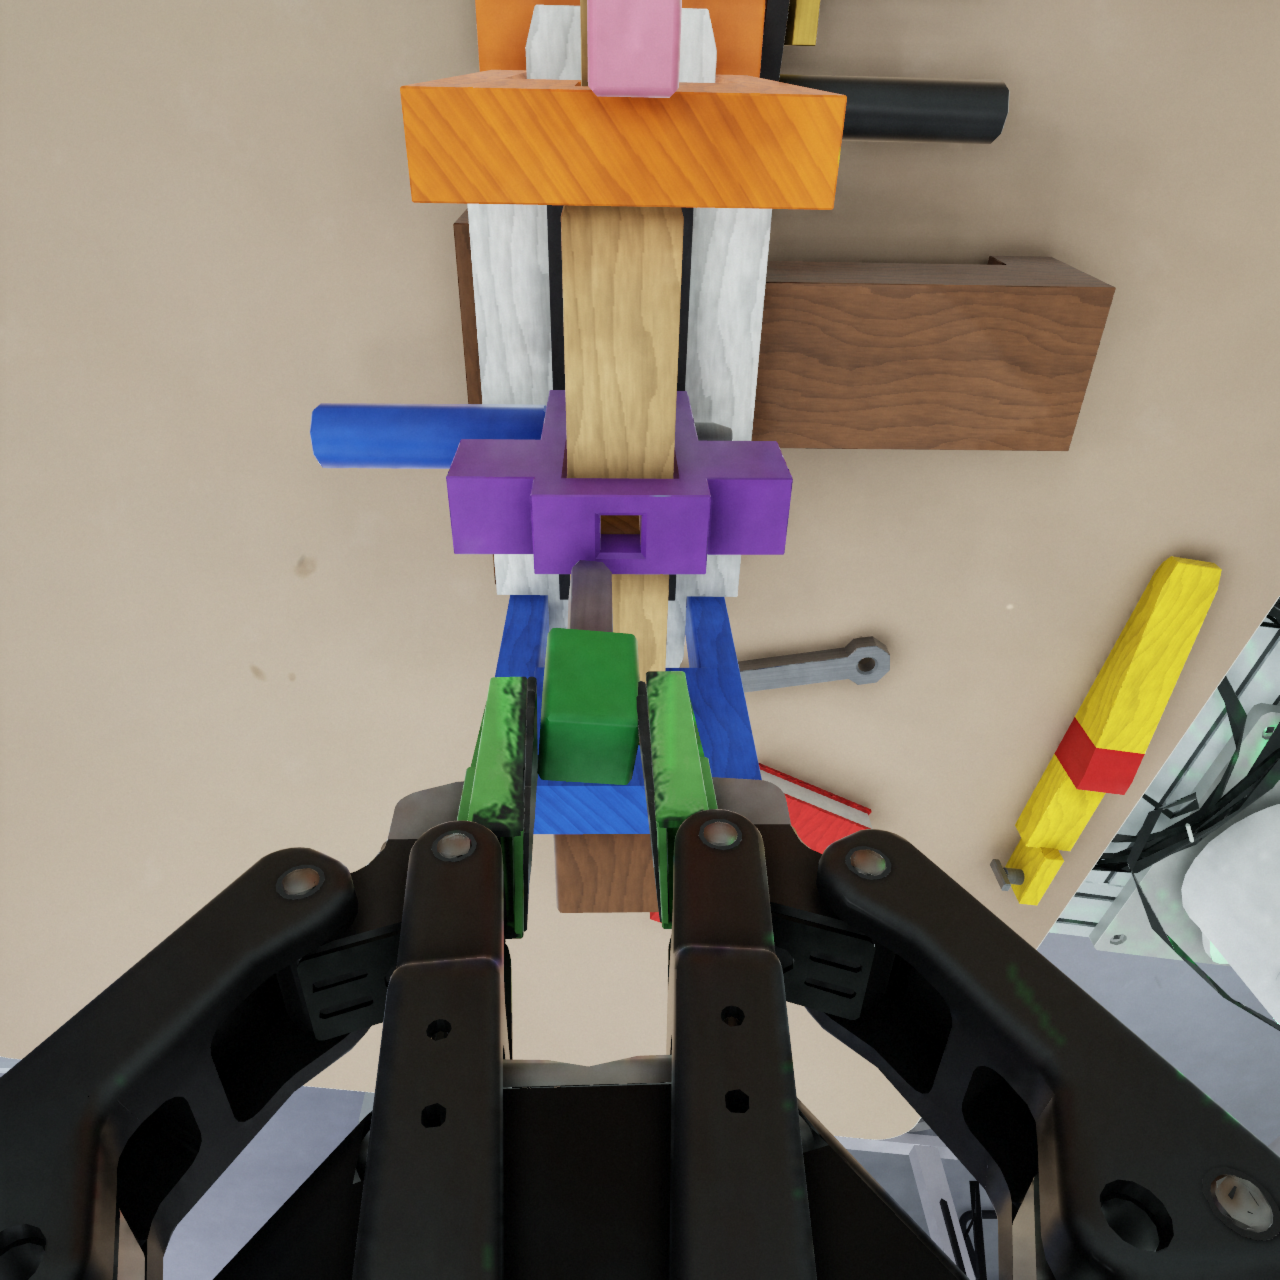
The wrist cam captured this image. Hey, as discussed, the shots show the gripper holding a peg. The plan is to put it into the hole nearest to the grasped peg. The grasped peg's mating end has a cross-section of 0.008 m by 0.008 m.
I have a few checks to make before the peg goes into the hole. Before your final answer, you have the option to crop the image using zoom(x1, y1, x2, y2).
zoom(480, 500, 670, 690)
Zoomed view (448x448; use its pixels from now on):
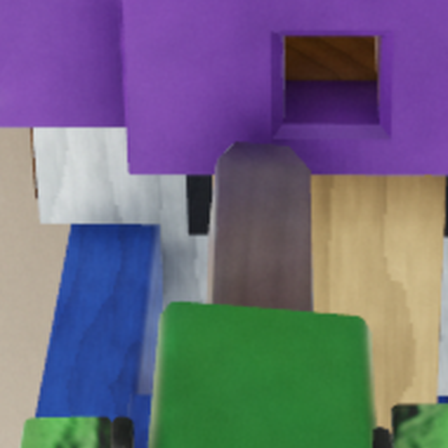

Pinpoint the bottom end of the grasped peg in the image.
(259, 166)

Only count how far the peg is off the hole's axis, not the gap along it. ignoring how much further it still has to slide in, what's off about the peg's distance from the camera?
it's too far

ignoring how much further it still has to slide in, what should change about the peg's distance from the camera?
make it closer

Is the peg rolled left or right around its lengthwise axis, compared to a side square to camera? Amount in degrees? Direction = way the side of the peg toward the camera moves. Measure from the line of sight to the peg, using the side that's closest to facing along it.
5° right

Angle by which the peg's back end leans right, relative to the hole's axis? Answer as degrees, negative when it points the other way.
1

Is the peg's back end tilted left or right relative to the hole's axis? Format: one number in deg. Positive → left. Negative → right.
-1

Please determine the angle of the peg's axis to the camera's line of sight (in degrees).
35

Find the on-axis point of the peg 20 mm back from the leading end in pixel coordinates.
(258, 310)

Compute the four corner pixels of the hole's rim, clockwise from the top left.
(277, 35), (386, 36), (384, 133), (278, 132)

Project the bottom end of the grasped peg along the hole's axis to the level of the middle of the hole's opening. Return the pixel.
(259, 156)

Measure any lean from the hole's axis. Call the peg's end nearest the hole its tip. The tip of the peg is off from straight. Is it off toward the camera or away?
toward

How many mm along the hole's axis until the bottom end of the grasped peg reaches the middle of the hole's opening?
1.7 mm

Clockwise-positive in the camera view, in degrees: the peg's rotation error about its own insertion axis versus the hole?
7°

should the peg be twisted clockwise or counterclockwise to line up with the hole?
counterclockwise

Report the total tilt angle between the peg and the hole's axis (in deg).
7
